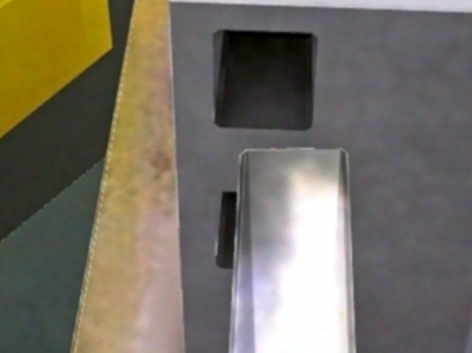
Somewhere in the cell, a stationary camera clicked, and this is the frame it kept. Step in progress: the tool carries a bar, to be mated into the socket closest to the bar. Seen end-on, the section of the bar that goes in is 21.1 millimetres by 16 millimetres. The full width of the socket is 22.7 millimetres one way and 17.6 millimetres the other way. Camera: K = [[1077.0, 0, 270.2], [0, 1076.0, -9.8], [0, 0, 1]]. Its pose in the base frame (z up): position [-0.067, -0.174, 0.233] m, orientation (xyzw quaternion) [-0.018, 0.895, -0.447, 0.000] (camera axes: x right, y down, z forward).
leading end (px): (295, 187)
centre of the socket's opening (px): (264, 81)
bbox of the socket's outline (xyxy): [212, 29, 318, 131]
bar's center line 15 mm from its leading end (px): (295, 272)
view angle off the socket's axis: 42°
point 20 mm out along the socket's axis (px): (259, 166)
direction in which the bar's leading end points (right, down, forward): [0.02, -0.68, 0.73]
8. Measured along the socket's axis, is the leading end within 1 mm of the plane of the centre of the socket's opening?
no
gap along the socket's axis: 25 mm
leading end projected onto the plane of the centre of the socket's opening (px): (297, 81)
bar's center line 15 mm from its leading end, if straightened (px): (294, 265)
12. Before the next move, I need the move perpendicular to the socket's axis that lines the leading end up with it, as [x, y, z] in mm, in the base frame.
[5.8, 0.0, -0.4]
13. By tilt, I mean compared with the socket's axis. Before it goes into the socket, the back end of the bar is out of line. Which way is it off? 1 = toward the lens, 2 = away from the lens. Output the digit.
2
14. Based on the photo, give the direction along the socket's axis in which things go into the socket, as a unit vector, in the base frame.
[0.00, -1.00, 0.00]
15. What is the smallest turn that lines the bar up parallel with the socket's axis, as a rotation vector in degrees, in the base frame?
[6, 0, -1]
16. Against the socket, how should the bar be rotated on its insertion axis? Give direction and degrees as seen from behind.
Clockwise 4°
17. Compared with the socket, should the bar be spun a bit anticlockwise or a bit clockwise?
clockwise
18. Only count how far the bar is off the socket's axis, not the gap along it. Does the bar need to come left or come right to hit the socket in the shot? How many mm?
Left, 6 mm
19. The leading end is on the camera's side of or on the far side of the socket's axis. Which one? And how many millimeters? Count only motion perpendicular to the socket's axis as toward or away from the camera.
0 mm
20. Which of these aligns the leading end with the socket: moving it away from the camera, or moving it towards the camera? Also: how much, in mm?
0 mm
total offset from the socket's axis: 6 mm
